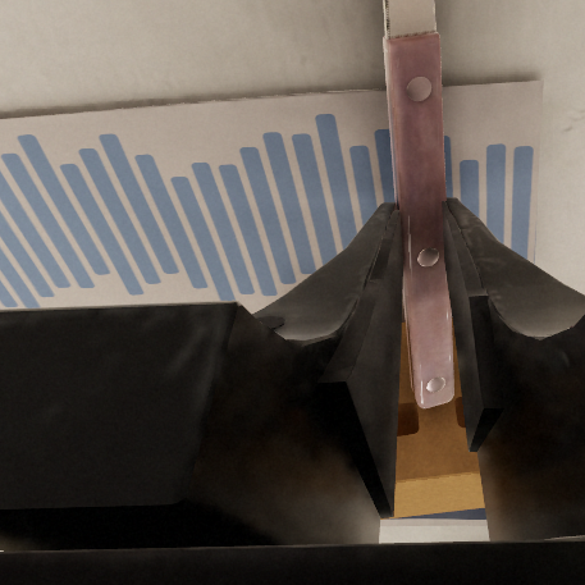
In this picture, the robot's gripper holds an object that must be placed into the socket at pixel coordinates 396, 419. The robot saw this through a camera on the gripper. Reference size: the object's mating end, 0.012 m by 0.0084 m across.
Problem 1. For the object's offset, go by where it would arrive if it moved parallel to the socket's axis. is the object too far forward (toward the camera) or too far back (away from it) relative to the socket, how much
too far forward, 2.0 mm
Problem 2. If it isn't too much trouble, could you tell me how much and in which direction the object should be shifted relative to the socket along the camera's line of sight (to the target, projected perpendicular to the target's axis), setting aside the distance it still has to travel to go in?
2.0 mm away from the camera
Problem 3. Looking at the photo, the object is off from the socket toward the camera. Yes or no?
Yes
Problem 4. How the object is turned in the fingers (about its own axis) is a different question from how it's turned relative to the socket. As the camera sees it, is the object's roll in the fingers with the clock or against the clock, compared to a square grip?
against the clock
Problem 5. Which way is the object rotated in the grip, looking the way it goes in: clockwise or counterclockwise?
counterclockwise
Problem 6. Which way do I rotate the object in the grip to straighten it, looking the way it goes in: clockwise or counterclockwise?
clockwise
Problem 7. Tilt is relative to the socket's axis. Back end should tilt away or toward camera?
toward
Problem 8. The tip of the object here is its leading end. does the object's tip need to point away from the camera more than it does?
yes
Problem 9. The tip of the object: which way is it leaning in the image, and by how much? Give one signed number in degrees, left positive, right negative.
2.5°
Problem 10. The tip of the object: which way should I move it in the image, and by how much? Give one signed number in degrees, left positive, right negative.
-2.5°
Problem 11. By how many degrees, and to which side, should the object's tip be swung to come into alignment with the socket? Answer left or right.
2.5 degrees, right
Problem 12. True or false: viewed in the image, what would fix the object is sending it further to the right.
False
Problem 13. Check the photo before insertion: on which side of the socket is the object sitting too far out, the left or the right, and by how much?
The right, 12.3 mm
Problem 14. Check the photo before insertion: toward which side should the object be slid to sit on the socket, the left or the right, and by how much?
The left, 12.3 mm
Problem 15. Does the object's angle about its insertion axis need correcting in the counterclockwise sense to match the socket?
No.
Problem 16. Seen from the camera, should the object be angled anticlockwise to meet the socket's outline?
No
